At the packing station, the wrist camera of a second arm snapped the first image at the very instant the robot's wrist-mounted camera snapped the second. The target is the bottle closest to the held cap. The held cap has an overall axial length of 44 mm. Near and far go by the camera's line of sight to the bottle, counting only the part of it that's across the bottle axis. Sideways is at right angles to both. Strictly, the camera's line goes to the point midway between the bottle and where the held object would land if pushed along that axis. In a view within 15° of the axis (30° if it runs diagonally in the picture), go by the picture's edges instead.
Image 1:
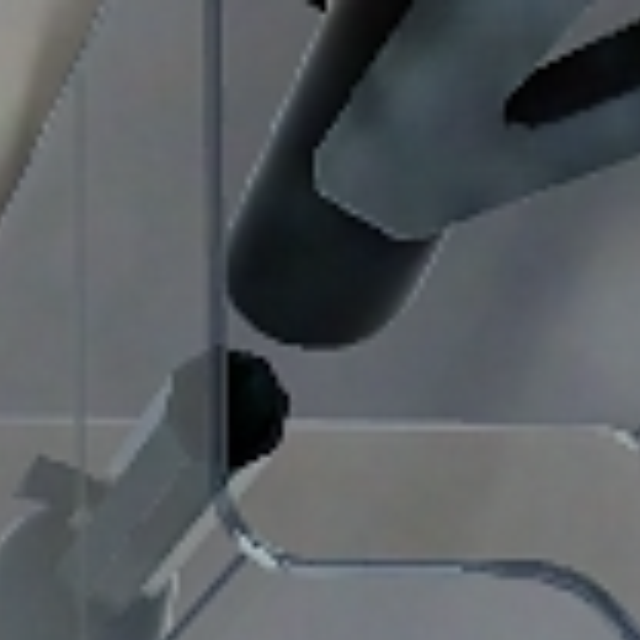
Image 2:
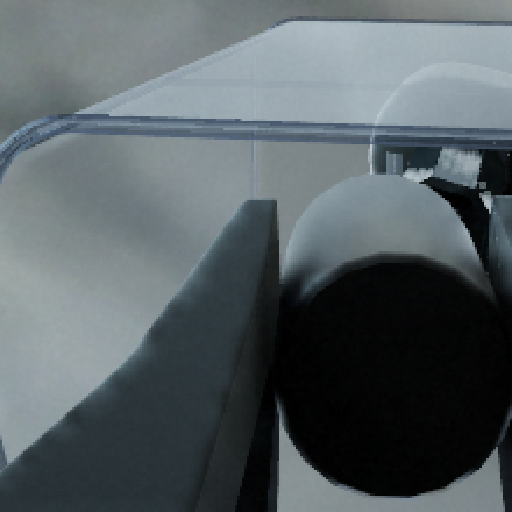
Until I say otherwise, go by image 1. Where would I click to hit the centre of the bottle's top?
x=227, y=408
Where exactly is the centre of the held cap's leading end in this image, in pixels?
x=318, y=266
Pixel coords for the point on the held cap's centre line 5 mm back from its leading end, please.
x=337, y=227
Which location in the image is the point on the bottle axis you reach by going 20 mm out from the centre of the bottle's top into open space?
x=305, y=303
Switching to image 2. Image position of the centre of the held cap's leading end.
x=379, y=266
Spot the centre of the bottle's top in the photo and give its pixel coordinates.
x=439, y=234
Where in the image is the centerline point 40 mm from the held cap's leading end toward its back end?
x=393, y=364
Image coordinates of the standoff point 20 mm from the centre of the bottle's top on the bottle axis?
x=425, y=277
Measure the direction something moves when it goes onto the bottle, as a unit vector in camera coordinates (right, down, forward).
[0.16, -0.03, 0.99]
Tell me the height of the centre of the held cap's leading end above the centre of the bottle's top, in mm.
32.2 mm
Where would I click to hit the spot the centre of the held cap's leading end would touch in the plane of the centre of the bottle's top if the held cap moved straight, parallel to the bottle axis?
x=409, y=199
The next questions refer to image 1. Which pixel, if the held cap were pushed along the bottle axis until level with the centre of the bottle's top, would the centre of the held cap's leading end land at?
x=190, y=439
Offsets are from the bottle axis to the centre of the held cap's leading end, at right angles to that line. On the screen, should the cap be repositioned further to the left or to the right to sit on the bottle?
It should be repositioned further to the right.
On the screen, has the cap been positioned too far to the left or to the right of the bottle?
It has been positioned too far to the left.
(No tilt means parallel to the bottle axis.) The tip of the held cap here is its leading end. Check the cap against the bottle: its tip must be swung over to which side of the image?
Left
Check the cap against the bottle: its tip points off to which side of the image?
Right
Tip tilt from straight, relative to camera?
3.9° toward the camera.
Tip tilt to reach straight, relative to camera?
3.9° away from the camera.
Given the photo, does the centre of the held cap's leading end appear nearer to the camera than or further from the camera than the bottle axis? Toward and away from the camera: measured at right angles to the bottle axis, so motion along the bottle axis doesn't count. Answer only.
nearer
